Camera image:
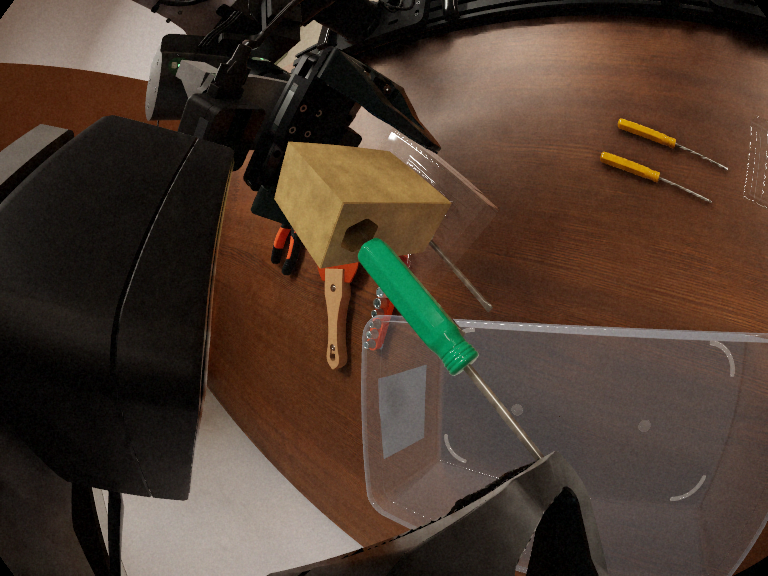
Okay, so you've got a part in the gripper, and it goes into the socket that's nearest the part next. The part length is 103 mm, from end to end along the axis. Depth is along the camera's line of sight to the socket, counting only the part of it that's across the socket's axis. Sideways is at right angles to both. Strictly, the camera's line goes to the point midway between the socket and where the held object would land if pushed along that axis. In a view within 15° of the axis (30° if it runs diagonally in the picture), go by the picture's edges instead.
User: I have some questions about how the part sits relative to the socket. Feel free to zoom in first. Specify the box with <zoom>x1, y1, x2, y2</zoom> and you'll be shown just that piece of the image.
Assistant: <zoom>340, 180, 520, 360</zoom>
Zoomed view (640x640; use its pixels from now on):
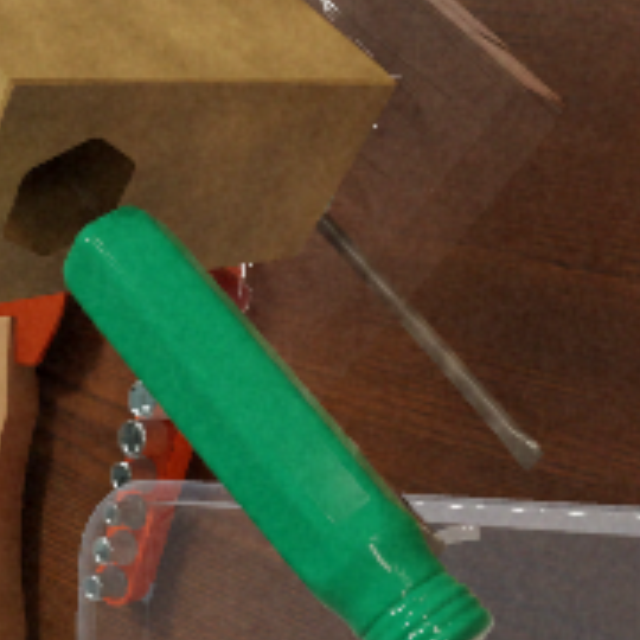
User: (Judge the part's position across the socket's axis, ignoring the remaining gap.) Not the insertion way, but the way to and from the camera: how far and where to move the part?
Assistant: 1.8 mm farther from the camera
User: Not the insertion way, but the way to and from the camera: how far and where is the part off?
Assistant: 1.8 mm too close to the camera
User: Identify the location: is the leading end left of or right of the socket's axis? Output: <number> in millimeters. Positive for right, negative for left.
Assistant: -0.1
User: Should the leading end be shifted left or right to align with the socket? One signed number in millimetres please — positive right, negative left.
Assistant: +0.1
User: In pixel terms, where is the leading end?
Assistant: (102, 238)
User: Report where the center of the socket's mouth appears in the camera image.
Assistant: (70, 198)
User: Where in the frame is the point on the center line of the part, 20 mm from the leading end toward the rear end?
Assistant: (220, 381)
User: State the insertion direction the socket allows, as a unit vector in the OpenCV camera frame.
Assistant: [-0.55, -0.70, 0.45]
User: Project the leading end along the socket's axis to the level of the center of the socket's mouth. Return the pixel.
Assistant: (62, 191)
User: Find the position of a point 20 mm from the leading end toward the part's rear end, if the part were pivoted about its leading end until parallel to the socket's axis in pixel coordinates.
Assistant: (220, 380)
